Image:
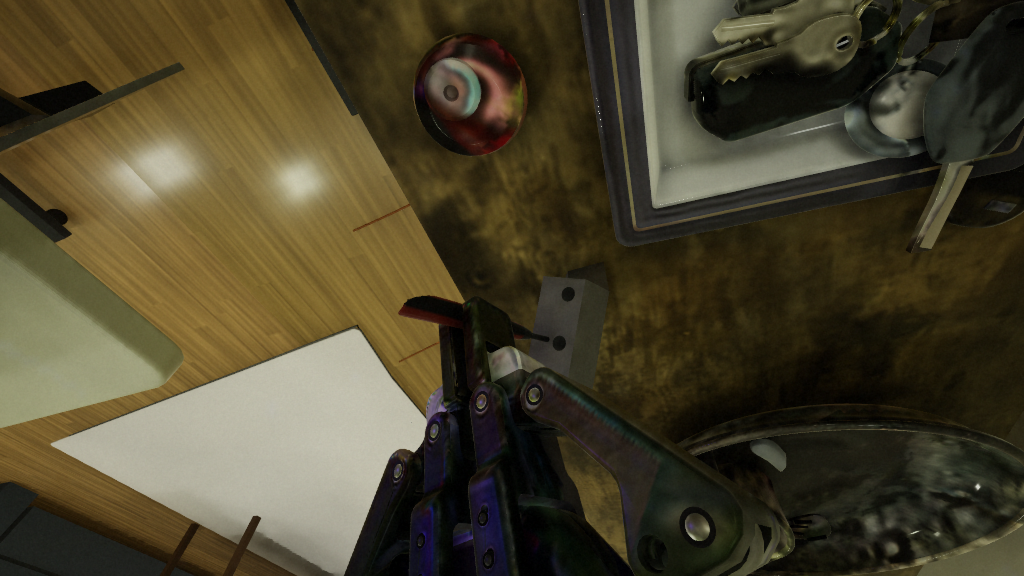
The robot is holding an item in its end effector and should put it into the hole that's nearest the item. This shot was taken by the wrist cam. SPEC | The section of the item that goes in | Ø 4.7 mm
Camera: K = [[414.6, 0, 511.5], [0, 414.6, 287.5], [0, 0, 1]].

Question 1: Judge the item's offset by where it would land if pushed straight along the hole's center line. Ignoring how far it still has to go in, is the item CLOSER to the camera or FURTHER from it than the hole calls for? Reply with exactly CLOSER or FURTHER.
FURTHER
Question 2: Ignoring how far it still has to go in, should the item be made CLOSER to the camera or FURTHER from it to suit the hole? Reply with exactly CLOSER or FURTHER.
CLOSER
